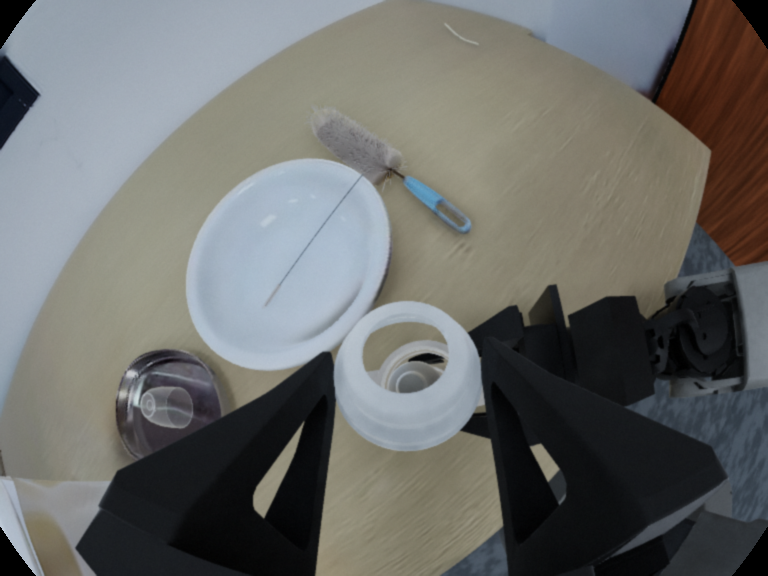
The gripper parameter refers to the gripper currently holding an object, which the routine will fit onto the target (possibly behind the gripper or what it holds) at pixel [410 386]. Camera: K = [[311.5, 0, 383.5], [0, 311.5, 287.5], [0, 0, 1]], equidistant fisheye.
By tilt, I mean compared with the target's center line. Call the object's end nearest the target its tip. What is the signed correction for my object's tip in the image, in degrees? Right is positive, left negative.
4°
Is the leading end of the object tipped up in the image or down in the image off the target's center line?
down
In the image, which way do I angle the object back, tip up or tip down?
Tip up
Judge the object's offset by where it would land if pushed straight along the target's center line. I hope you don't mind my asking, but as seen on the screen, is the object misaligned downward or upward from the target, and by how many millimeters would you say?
Upward, 2 mm
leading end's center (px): [407, 378]
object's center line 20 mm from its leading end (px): [405, 356]
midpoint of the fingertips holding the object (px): [407, 360]
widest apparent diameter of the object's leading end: 145 px
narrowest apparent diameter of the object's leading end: 134 px
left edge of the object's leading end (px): [336, 377]
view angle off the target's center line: 5 degrees
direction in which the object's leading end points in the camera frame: [0.10, 0.59, 0.80]
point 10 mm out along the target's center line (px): [408, 385]
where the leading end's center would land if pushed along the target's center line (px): [409, 379]
